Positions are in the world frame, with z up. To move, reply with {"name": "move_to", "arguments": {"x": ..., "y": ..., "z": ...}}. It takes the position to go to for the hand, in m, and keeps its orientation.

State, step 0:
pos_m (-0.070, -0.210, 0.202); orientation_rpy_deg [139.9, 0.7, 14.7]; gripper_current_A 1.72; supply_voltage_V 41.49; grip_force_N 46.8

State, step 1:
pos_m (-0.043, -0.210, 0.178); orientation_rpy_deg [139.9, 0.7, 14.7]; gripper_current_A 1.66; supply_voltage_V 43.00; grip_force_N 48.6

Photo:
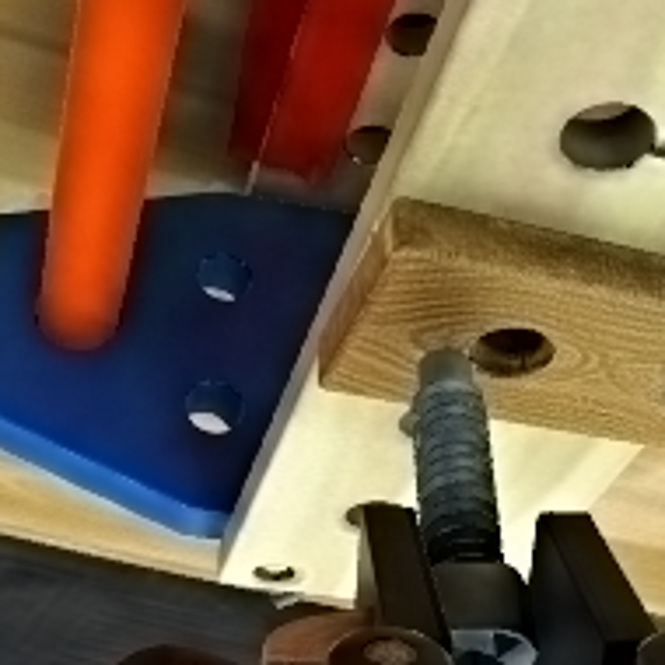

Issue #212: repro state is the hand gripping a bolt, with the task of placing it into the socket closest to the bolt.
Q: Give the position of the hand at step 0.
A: (-0.070, -0.210, 0.202)

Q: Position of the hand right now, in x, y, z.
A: (-0.043, -0.210, 0.178)

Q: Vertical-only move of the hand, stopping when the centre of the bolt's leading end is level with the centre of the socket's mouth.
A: {"name": "move_to", "arguments": {"x": -0.043, "y": -0.210, "z": 0.172}}
